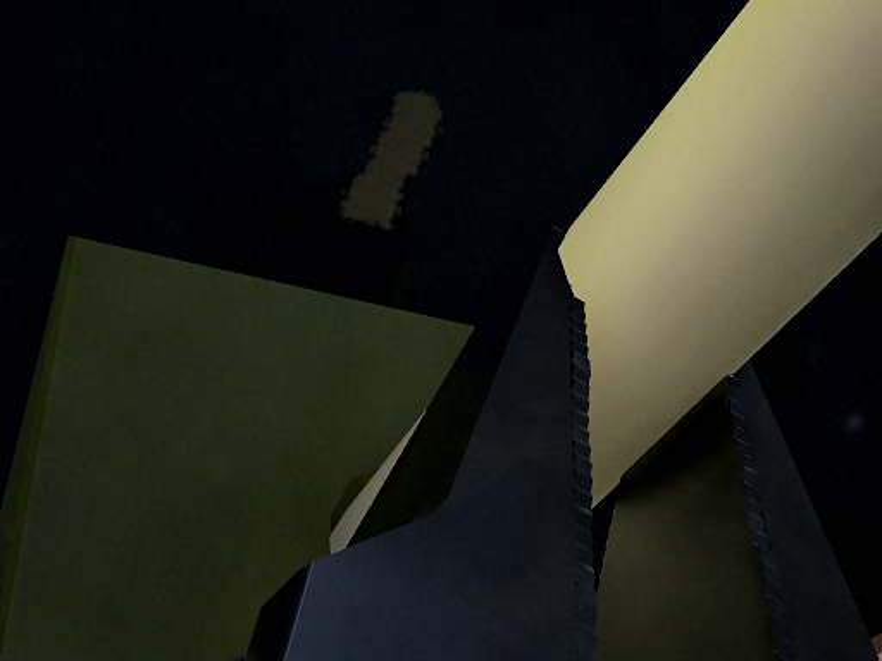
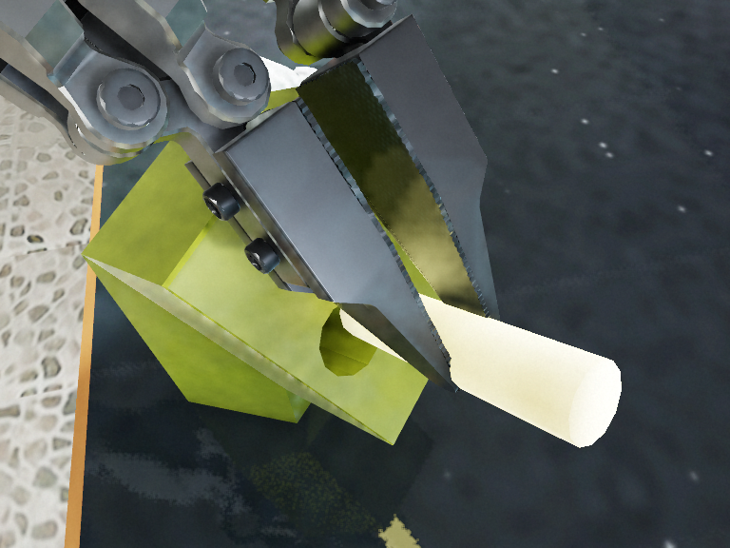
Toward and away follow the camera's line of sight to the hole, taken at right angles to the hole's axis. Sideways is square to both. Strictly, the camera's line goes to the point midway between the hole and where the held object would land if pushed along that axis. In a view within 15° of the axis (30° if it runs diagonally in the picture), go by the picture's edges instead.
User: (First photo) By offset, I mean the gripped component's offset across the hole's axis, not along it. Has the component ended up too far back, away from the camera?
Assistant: No
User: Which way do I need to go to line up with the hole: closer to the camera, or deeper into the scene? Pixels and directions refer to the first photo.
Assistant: Deeper into the scene.
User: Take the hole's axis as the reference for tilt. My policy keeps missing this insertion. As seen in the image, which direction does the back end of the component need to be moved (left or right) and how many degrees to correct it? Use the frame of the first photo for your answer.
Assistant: Left, 5 degrees
